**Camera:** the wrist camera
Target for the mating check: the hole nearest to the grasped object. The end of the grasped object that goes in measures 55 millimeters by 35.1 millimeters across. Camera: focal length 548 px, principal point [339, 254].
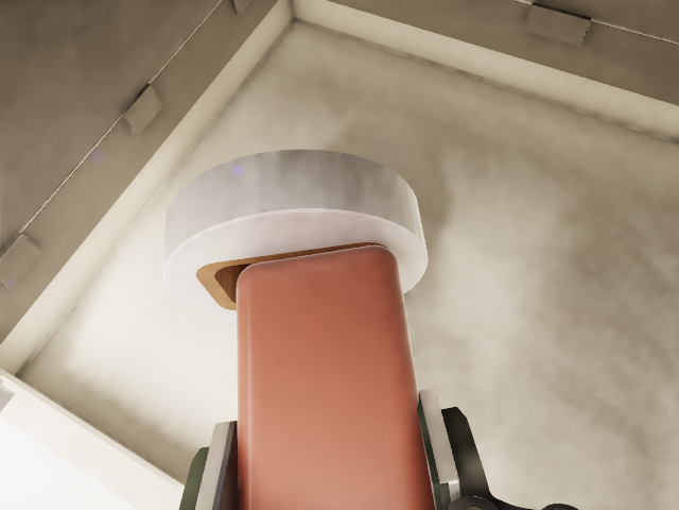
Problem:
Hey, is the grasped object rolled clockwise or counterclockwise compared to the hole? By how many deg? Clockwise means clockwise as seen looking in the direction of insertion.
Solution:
Counterclockwise, 3°
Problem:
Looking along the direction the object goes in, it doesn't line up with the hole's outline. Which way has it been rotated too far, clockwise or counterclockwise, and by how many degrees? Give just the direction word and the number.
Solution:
counterclockwise 3
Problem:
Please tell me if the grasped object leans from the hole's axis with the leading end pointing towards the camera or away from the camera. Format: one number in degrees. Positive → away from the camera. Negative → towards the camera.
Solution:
-1
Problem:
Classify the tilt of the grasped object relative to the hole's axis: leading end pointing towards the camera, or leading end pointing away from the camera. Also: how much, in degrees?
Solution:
Towards, 1°
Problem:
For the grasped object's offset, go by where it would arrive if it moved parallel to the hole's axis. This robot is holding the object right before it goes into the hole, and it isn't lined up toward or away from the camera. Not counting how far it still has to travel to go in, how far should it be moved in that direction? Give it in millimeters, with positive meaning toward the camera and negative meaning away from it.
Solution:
-14 mm
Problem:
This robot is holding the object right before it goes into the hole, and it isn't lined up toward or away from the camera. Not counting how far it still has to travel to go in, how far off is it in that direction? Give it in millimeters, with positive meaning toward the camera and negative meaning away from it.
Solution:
+14 mm
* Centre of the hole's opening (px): [298, 280]
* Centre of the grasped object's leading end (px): [320, 268]
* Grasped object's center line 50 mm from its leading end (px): [332, 411]
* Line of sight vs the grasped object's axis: 65°
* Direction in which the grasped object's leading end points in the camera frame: [-0.09, -0.89, 0.45]
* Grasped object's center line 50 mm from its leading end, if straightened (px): [333, 411]
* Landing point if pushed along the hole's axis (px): [320, 262]
